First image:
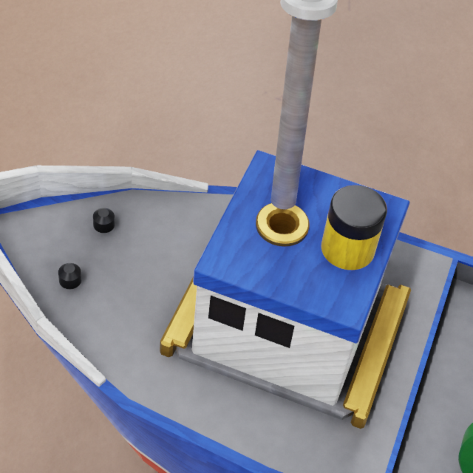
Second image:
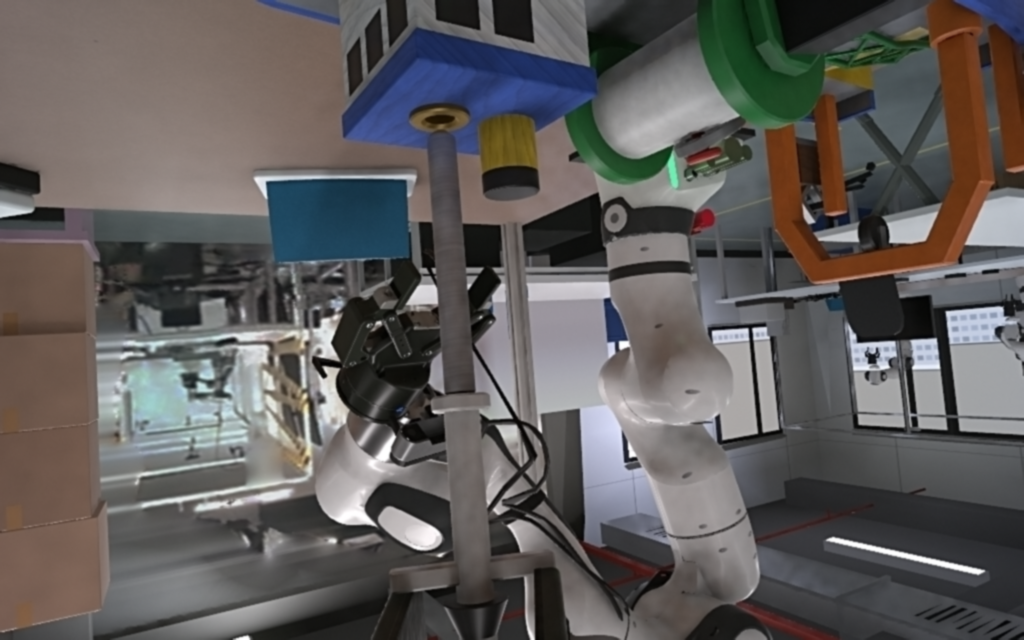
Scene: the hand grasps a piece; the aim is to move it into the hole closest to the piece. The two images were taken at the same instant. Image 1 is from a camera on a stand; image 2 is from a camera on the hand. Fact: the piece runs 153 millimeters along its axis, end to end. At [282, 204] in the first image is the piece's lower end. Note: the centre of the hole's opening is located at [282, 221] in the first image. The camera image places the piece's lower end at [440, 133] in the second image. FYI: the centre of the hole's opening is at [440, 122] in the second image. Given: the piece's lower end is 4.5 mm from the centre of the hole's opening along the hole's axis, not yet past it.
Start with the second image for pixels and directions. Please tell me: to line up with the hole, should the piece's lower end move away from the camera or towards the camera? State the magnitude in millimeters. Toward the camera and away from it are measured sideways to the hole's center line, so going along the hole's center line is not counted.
3.1 mm away
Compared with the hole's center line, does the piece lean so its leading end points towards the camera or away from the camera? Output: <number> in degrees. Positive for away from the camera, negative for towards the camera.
7
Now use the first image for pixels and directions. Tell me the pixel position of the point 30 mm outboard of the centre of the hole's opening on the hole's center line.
[294, 157]
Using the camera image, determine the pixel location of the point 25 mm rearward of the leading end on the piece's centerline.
[290, 143]
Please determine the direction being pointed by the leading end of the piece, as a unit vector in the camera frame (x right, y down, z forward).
[-0.06, 0.71, 0.70]
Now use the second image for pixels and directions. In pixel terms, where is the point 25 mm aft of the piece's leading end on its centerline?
[447, 219]
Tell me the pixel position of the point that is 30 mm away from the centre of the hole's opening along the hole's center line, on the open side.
[448, 227]
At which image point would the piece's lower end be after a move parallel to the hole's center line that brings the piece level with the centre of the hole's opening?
[439, 117]
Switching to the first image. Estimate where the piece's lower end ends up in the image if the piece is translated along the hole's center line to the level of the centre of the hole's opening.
[281, 213]
